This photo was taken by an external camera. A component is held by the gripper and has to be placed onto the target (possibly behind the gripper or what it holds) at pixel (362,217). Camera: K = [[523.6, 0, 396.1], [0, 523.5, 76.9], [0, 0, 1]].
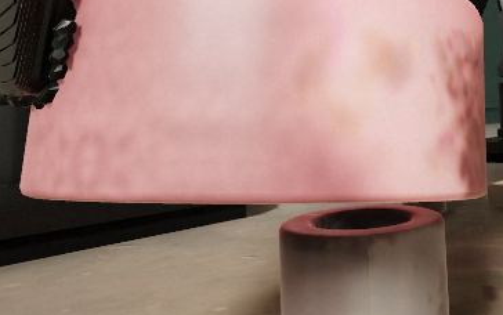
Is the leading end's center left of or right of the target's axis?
left
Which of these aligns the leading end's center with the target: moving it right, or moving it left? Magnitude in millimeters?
14 mm right
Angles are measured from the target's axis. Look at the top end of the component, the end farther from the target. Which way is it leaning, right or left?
Right
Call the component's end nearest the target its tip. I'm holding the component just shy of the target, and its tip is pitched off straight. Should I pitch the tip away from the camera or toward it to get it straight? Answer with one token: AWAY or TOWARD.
AWAY
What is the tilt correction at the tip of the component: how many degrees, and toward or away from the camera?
6° away from the camera
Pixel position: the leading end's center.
[274, 194]
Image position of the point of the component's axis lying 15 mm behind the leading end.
[279, 105]
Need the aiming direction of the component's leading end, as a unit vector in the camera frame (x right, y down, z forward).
[-0.01, 0.98, -0.19]
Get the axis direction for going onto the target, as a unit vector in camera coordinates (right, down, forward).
[0.05, 1.00, -0.08]
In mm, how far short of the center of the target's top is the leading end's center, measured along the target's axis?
5 mm
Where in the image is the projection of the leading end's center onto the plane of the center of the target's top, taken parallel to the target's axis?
[275, 224]
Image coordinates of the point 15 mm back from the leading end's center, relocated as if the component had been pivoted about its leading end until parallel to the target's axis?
[271, 104]
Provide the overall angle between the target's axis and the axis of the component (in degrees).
7
